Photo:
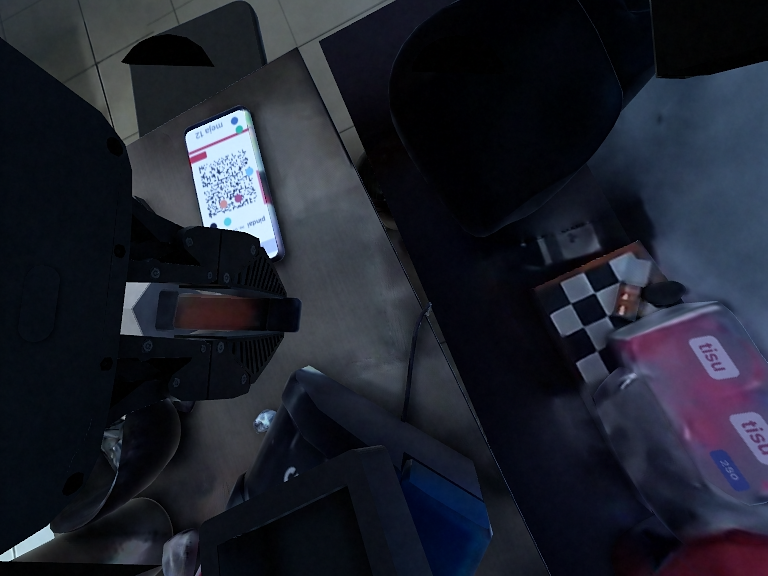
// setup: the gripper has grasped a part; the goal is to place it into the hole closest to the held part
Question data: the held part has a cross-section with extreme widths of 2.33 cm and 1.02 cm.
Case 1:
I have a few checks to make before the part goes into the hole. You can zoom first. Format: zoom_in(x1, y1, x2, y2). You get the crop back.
zoom_in(120, 240, 300, 420)
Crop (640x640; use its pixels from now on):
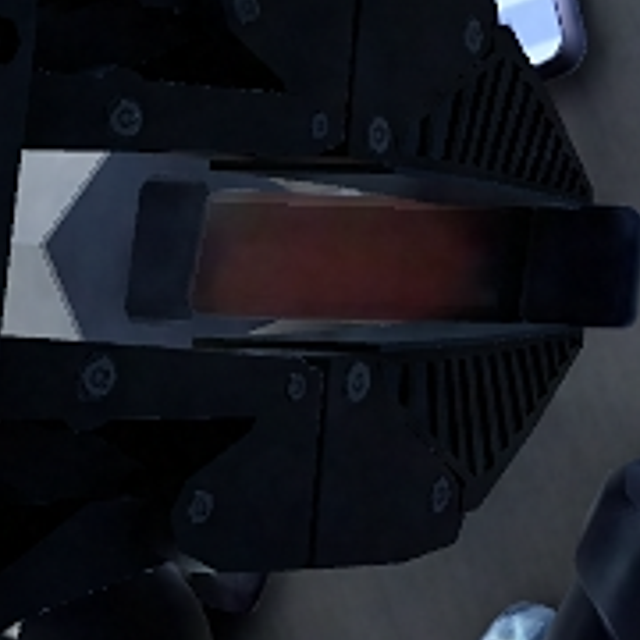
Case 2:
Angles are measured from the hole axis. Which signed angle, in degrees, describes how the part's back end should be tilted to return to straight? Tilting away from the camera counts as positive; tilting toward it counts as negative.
-7°
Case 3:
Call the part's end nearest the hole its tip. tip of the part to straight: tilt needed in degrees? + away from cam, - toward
+7°
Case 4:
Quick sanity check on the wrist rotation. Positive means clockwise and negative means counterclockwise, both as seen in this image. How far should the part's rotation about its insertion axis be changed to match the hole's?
-7°
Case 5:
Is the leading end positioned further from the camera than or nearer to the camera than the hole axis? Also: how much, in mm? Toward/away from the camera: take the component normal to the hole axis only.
0.2 mm further
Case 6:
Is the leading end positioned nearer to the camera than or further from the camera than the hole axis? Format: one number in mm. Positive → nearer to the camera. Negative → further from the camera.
-0.2
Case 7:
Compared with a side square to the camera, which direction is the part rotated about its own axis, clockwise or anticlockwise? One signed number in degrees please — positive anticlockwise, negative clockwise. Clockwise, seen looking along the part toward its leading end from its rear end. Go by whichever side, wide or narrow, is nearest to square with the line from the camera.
-8
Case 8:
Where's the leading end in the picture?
(205, 252)
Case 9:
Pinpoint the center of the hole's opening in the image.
(169, 250)
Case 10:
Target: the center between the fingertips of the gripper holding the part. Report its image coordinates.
(514, 264)
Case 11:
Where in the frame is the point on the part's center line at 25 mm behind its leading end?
(336, 257)
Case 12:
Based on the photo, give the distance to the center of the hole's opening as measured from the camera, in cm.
24.9 cm
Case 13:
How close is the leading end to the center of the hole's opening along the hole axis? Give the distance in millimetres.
7.7 mm
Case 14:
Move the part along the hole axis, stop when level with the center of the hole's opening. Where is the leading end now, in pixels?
(170, 250)
